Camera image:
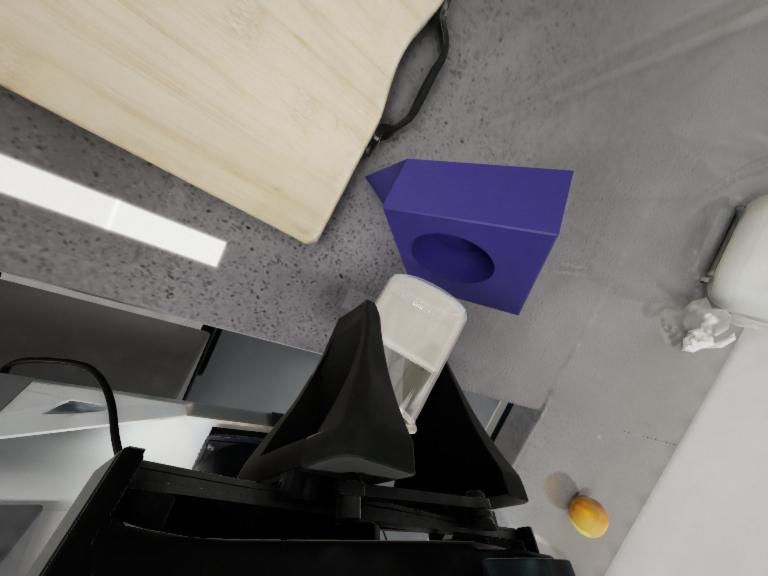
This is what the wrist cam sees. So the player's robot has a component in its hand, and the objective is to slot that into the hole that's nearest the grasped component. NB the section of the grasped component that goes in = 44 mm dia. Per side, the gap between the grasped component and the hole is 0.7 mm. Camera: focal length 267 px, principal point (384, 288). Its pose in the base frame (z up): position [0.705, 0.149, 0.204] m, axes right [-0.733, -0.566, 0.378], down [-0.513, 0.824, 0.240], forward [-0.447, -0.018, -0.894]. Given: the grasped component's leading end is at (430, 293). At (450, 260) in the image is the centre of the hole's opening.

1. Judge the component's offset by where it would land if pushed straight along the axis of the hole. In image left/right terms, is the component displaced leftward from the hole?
Yes

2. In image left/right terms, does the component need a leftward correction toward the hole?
No

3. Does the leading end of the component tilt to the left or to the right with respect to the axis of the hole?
right

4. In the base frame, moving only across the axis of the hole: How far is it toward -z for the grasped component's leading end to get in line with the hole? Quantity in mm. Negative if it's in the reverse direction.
-2

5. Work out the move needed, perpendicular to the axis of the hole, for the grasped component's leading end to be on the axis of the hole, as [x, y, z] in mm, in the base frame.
[-2.1, -0.9, 2.5]

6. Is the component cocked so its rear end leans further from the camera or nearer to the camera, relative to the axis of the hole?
further

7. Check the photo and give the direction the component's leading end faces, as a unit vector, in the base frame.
[-0.02, -0.98, -0.18]

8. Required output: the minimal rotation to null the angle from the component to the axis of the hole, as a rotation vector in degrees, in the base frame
[10, 0, 1]

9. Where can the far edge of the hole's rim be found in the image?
(443, 277)

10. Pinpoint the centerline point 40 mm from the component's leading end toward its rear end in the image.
(391, 363)

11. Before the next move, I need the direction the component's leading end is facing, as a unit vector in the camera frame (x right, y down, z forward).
[0.50, -0.84, 0.19]

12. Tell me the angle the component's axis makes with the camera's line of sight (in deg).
75°

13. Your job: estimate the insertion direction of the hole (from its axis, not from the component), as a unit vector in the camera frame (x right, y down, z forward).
[0.40, -0.86, 0.33]

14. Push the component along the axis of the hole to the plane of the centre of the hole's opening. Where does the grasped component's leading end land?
(444, 259)

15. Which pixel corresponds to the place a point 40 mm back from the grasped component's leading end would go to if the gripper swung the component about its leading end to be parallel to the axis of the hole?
(401, 367)
